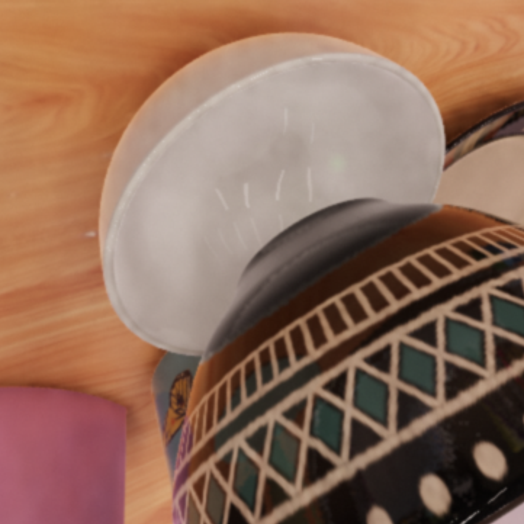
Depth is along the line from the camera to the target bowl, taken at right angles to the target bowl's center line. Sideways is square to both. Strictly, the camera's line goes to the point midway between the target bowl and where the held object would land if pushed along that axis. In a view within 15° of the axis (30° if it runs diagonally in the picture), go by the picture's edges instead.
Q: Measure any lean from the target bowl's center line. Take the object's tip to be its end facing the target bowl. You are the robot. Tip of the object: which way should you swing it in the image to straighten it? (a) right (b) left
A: b

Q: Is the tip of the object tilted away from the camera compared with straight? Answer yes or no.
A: no

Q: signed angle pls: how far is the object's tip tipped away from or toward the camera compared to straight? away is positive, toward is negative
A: -10°

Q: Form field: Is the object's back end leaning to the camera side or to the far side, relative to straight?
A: The back end leans 10° to the far side.
